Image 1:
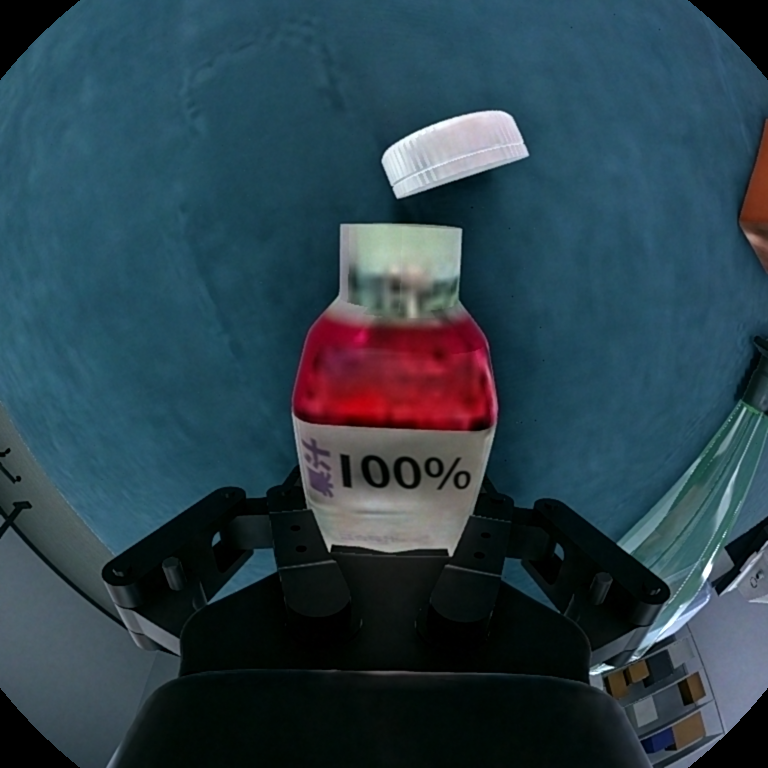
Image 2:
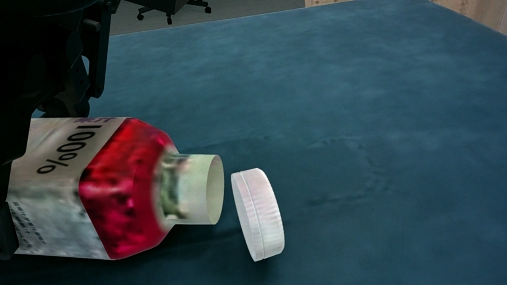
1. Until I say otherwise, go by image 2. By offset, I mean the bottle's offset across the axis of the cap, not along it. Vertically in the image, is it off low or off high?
High
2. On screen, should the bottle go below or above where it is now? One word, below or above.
below
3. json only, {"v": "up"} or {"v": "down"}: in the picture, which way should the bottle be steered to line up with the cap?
{"v": "down"}
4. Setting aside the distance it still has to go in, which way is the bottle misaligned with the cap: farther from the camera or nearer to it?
Farther
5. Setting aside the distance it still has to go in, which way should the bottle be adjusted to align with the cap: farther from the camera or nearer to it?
Nearer
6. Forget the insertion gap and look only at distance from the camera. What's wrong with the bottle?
Too far from the camera.
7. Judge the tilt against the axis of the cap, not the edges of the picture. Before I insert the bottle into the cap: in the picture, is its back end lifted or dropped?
Lifted
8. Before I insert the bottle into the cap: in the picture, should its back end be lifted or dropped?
Dropped
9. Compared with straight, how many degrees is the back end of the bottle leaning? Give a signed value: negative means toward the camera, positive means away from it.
+18°
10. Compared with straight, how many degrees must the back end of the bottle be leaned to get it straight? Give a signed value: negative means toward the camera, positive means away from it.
-18°
